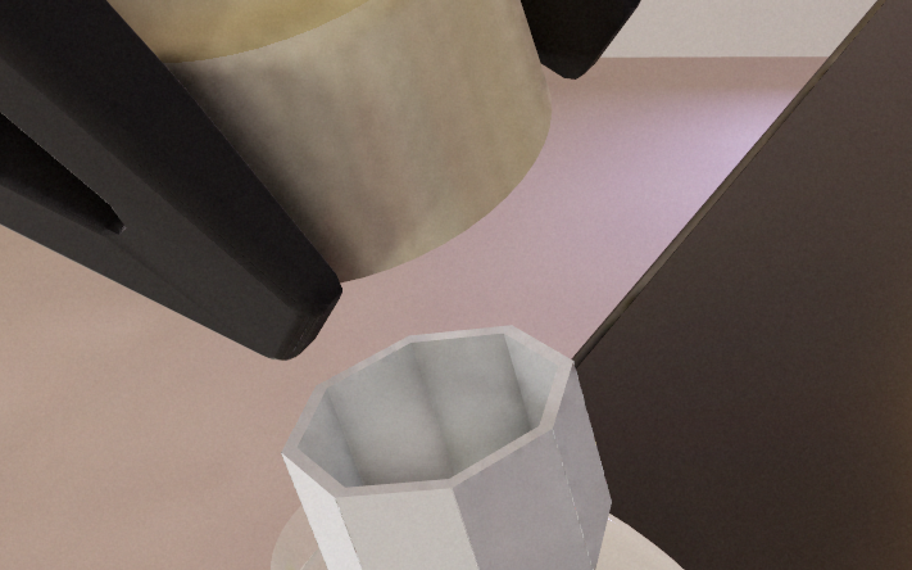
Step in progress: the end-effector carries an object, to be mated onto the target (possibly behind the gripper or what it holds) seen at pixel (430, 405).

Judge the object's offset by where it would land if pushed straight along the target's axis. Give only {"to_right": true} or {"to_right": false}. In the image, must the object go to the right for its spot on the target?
{"to_right": false}

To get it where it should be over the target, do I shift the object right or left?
left

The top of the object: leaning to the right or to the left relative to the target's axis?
Left

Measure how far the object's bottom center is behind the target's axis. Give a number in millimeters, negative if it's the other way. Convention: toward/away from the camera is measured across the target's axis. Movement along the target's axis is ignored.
-3.5

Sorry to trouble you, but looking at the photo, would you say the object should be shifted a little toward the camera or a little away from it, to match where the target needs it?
away

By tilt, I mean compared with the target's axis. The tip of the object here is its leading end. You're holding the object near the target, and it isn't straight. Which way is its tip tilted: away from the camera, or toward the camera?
away
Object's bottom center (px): (357, 150)
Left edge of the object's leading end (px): (164, 224)
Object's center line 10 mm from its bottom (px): (313, 50)
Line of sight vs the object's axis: 58°
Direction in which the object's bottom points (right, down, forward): [0.22, 0.68, 0.70]
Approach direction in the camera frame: [0.20, 0.81, 0.55]
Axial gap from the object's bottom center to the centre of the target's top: 27.9 mm
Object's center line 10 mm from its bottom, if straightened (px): (320, 38)
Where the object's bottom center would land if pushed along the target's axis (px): (448, 420)
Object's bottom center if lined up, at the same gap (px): (339, 139)
